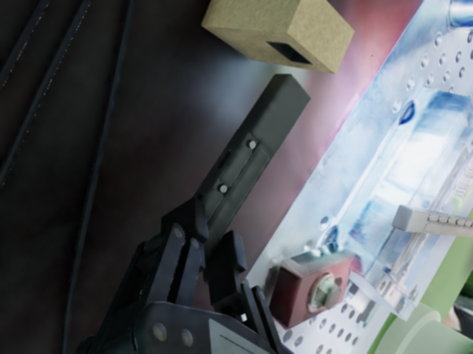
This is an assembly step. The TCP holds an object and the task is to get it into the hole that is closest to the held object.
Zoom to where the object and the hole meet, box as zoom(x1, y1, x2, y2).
zoom(190, 0, 420, 230)
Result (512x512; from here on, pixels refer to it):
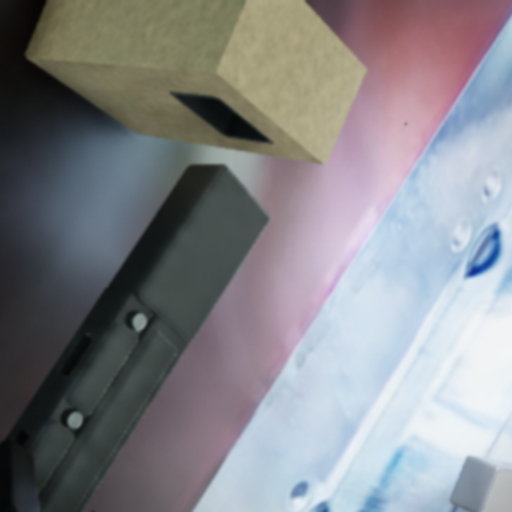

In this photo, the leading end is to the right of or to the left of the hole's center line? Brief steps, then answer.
Leading end at (231,189), hole at (222,118)
Gap along the axis ≈ 11.4 mm
Pushed straight in, it lands at (253,138)
Its miss has a component of 37.0 px right
Scale that way ≈ 4.86 px/mm
Offset = 37.0 / 4.86 = 7.6 mm
So: Right

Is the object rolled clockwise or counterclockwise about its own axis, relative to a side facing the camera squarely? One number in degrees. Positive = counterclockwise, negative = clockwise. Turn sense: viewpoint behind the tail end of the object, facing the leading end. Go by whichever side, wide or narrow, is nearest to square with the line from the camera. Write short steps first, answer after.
Across its leading end, its midline runs from (206,161) to (255,216)
Square to the camera, that would run from (195,166) to (267,213)
So it's rolled about 34° clockwise
So: -34

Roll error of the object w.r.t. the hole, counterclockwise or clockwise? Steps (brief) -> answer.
Across its leading end, its midline runs from (206,161) to (255,216)
Matched to the hole, that would run from (212,161) to (250,215)
So it's rolled about 10° counterclockwise
So: Counterclockwise

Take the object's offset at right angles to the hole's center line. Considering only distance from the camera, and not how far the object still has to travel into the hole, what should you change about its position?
Move it closer to the camera

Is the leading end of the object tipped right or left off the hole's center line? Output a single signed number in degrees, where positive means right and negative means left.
10

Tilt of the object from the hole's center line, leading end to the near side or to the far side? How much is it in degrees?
Far side, 12°

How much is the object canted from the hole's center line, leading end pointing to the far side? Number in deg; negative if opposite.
12
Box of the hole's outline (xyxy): [172, 94, 270, 141]
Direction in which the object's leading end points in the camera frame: [0.54, -0.83, 0.14]
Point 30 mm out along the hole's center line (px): (163,255)
